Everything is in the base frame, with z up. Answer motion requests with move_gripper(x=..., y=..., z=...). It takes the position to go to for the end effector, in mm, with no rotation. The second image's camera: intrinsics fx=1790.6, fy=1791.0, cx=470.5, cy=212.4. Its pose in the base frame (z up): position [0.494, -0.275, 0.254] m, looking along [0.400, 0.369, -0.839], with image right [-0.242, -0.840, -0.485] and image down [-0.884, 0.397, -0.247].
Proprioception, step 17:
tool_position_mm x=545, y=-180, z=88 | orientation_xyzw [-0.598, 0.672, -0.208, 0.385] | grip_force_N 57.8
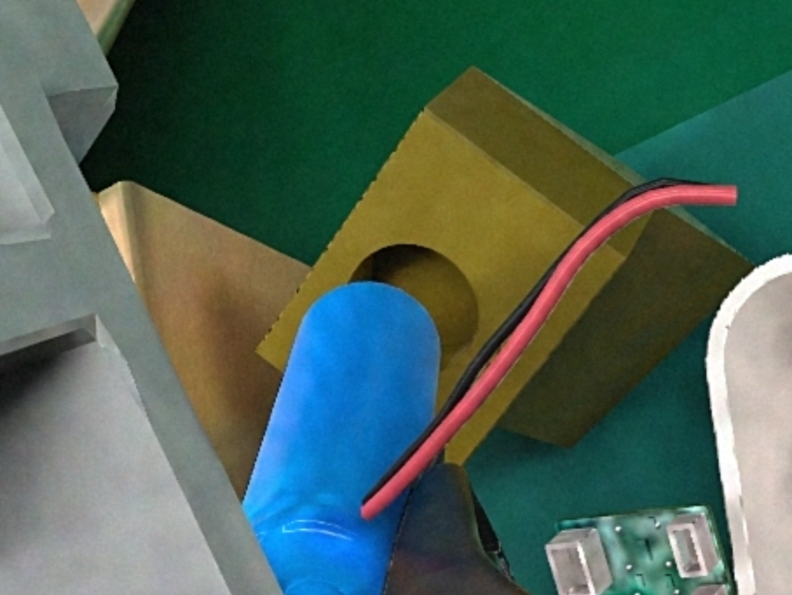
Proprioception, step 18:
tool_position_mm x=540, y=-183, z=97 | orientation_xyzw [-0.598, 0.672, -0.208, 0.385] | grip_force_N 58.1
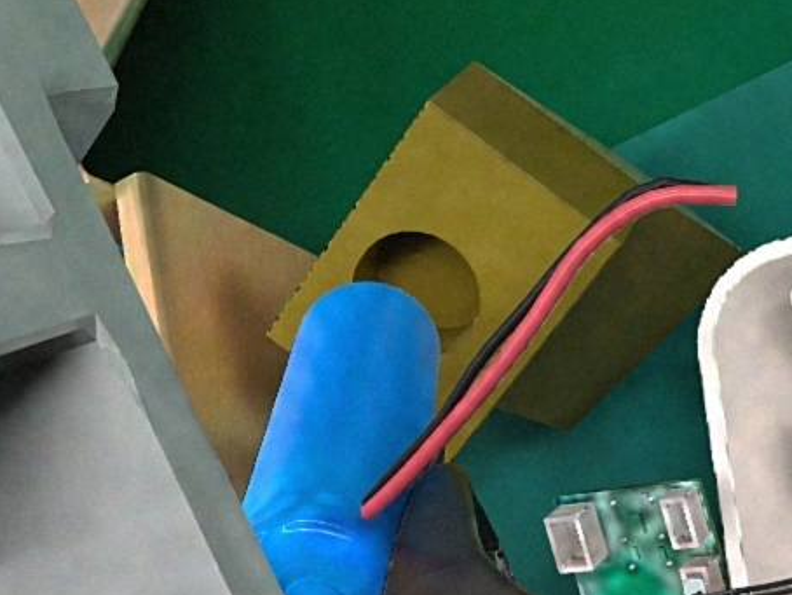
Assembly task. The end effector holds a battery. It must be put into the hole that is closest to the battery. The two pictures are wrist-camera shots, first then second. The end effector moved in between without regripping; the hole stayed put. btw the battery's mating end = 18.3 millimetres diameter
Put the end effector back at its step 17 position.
move_gripper(x=545, y=-180, z=88)
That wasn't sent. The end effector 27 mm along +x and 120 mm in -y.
move_gripper(x=567, y=-303, z=97)
